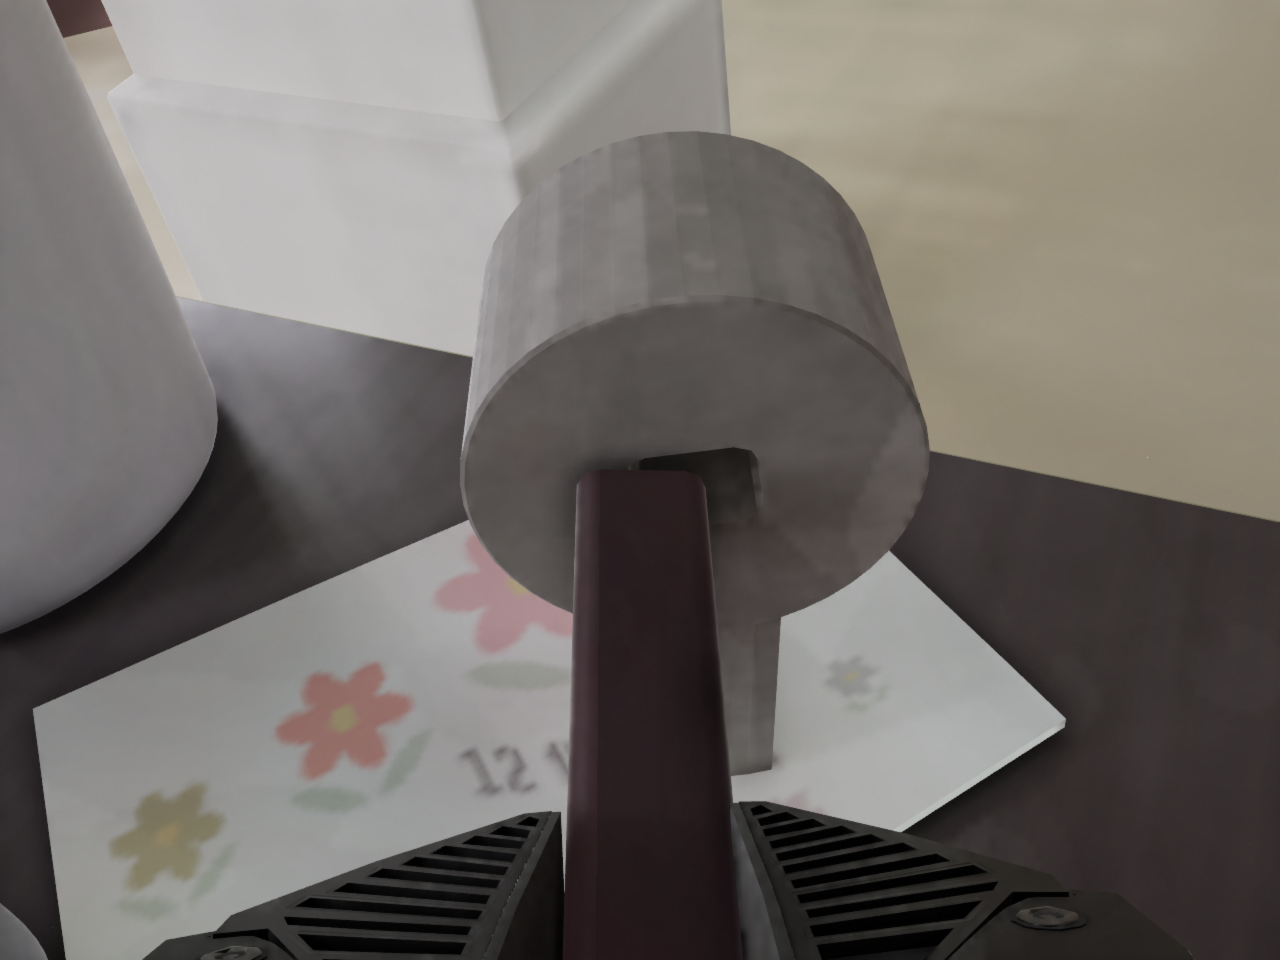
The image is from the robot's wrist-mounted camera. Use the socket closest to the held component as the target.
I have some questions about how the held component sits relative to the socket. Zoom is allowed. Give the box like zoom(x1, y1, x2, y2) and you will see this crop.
zoom(360, 230, 990, 860)
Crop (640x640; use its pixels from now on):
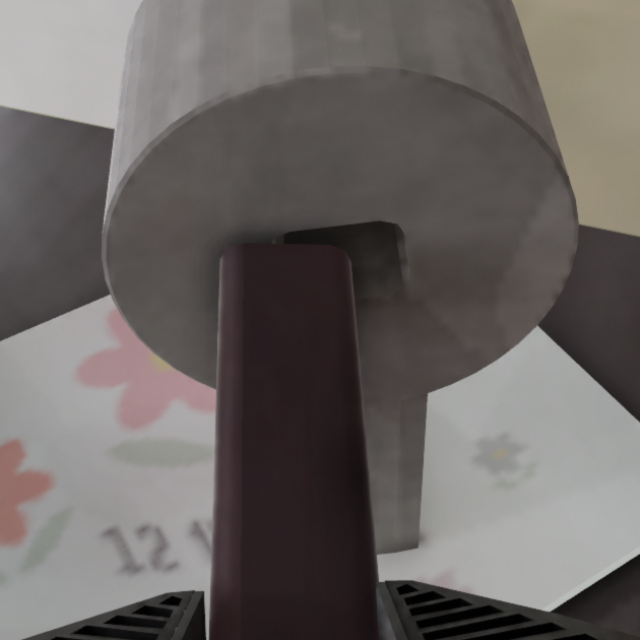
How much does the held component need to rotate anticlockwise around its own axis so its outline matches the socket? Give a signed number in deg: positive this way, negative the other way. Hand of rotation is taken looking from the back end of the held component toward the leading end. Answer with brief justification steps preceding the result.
Across its leading end, its midline runs from x=219, y=278 to x=348, y=281
Matched to the socket, that would run from x=220, y=287 to x=348, y=273
So it's rolled about 11° clockwise
So: 11
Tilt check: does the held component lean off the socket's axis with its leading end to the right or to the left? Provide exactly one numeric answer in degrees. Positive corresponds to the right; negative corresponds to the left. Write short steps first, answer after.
Leading end at x=284, y=280
50 mm back along its center line: x=292, y=553
If it were straight, that would be at x=296, y=555
The difference has a component of 3.8 px to the left
At about 7.72 px/mm, that's 3.8 / 7.72 = 0.5 mm
Its back end leans asin(0.5 / 50) = 1° that way, so its leading end points to the right
So: 1
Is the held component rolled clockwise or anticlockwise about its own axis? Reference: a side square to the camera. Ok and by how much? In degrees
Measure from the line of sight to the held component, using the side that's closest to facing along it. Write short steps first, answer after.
Across its leading end, its midline runs from x=219, y=278 to x=348, y=281
Square to the camera, that would run from x=220, y=282 to x=348, y=278
So it's rolled about 4° clockwise
So: Clockwise, 4°
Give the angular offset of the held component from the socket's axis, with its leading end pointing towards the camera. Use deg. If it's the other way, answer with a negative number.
-1
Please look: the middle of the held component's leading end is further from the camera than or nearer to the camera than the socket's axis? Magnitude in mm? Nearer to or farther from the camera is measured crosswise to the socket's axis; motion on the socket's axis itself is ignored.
Further, 0.1 mm
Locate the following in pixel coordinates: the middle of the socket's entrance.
x=340, y=264
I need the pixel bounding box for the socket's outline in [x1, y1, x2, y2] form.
[269, 220, 409, 305]
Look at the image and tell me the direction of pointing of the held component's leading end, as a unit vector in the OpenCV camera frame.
[-0.02, -0.69, 0.72]
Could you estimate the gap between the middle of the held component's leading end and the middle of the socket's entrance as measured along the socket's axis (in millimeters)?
2.5 mm
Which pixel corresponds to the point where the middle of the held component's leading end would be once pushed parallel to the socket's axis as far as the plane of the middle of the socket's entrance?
x=283, y=269
